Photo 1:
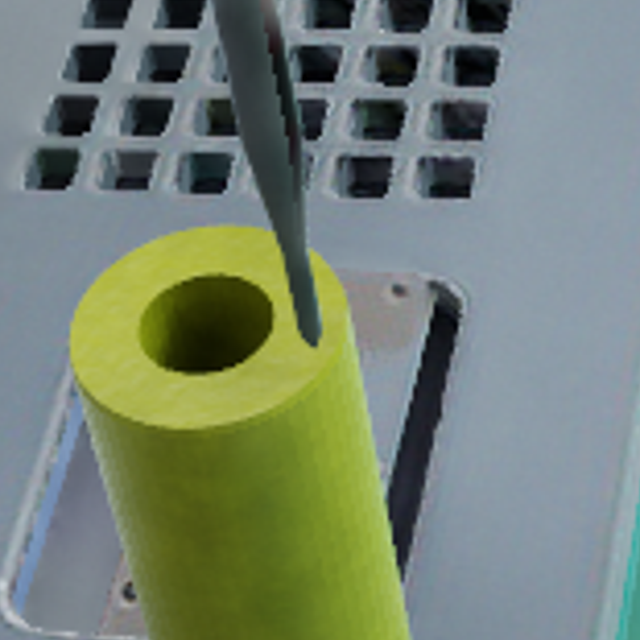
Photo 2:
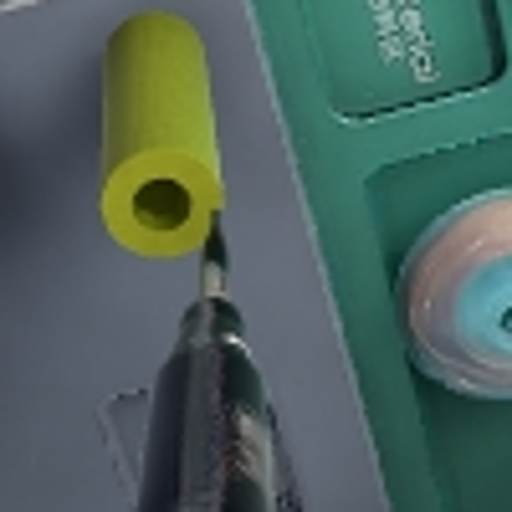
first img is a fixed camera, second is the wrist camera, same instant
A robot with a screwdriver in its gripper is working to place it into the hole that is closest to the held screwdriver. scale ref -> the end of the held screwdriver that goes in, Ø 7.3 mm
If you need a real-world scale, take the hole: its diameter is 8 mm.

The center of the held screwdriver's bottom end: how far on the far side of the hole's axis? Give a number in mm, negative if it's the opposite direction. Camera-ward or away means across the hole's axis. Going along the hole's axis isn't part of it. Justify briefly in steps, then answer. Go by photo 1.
Photo 1: leading end at (314, 346), hole at (206, 323)
Photo 2: leading end at (216, 208), hole at (162, 205)
Let g be the gap along the axis, d the offset away from photo 1's camera, and s the offset to the right in photo 1
s ≈ 5.7 mm
In photo 1 it looks -2.7 mm out along the axis: 0.7 g + 0.71 d - 0.02 s = -2.7
In photo 2 it looks 0.9 mm out along the axis: 0.46 g - 0.74 d - 0.49 s = 0.9
Solving: g = 0.8 mm, d = -4.5 mm
Answer: -4.5
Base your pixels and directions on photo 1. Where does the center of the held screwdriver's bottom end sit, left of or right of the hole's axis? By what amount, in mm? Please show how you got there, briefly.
Leading end at (314, 346), hole at (206, 323)
Gap along the axis ≈ 0.9 mm
Pushed straight in, it lands at (316, 357)
Its miss has a component of 100.4 px right
Scale that way ≈ 17.6 px/mm
Offset = 100.4 / 17.6 = 5.7 mm
Answer: right, 5.7 mm
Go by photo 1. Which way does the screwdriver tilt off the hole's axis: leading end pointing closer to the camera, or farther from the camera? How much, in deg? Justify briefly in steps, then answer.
Leading end at (314, 346)
20 mm back along its center line: (255, 54)
If it were straight, that would be at (260, 83)
The difference has a component of 31.4 px farther from the camera
At about 12.62 px/mm, that's 31.4 / 12.62 = 2.5 mm
Its rear end leans asin(2.5 / 20) = 7° that way, so its leading end points closer to the camera
Answer: closer, 7°
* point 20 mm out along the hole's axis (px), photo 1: (144, 65)
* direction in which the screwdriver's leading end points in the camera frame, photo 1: [0.22, 0.75, 0.62]
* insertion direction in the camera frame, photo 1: [0.22, 0.67, 0.71]
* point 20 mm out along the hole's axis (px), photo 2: (166, 280)
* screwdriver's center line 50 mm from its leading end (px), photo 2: (209, 386)
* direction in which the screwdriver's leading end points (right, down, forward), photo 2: [0.05, -0.37, 0.93]
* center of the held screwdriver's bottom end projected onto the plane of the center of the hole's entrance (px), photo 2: (216, 205)
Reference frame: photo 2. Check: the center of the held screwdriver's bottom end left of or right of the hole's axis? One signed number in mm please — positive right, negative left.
7.2
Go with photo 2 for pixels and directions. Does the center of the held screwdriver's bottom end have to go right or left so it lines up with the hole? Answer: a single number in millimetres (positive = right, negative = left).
-7.2
